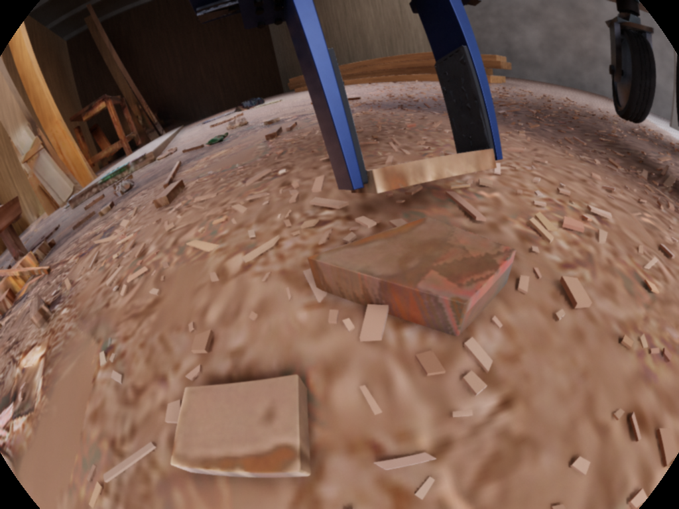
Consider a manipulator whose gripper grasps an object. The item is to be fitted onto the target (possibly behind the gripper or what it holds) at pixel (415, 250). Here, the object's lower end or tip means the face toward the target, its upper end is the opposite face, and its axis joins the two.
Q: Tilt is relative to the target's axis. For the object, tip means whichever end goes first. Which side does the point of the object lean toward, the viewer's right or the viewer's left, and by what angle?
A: The viewer's right, 10°
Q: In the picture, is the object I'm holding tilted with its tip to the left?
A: No
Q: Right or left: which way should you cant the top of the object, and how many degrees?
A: Right, 10 degrees
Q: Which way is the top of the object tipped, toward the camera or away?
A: away
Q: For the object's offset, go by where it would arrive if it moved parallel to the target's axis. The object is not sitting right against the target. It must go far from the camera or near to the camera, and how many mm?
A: Near to the camera, by 41.0 mm.
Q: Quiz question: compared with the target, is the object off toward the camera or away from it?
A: Away from it
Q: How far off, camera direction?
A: 41.0 mm too far from the camera.
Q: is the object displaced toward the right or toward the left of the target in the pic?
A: toward the right
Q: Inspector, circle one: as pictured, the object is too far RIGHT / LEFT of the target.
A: Right
